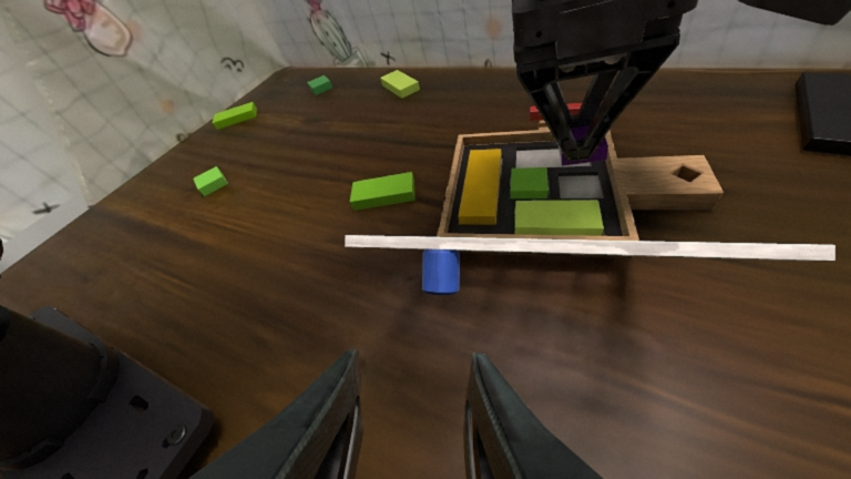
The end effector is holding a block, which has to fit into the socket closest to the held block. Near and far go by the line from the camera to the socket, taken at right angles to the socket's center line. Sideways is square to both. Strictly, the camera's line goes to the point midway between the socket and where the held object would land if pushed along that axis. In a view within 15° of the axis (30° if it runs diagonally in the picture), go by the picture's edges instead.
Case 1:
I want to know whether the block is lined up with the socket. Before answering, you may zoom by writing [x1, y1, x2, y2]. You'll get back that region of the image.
[520, 90, 640, 210]
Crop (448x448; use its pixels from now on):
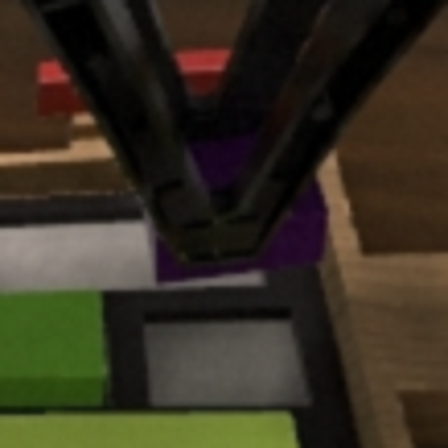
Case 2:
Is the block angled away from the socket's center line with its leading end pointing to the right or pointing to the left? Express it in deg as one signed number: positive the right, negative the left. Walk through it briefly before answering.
Leading end at x=227, y=229
10 mm back along its center line: x=229, y=182
If it were straight, that would be at x=235, y=181
The difference has a component of 6.2 px to the left
At about 6.12 px/mm, that's 6.2 / 6.12 = 1.0 mm
Its top leans asin(1.0 / 10) = 6° that way, so its leading end points to the right
Answer: 6
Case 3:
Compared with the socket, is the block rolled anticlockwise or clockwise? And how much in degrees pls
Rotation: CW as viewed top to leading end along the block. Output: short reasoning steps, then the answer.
Across its leading end, its midline runs from x=147, y=240 to x=309, y=217
Matched to the socket, that would run from x=147, y=239 to x=309, y=218
So it's rolled about 2° anticlockwise
Answer: Anticlockwise, 2 deg
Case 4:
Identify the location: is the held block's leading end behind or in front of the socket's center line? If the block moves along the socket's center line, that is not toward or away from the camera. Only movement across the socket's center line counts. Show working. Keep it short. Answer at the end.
Leading end at x=227, y=229, socket at x=223, y=355
Gap along the axis ≈ 35.2 mm
Pushed straight in, it lands at x=200, y=374
Its miss has a component of 21.9 px toward the viewer
Scale that way ≈ 3.31 px/mm
Offset = 21.9 / 3.31 = 6.6 mm
Answer: In front
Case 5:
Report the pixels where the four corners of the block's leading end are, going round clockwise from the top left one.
x=140, y=197, x=296, y=173, x=323, y=264, x=155, y=287
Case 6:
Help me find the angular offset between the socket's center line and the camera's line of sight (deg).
49 deg
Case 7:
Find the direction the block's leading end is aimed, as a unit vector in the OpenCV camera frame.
[0.29, 0.64, 0.72]
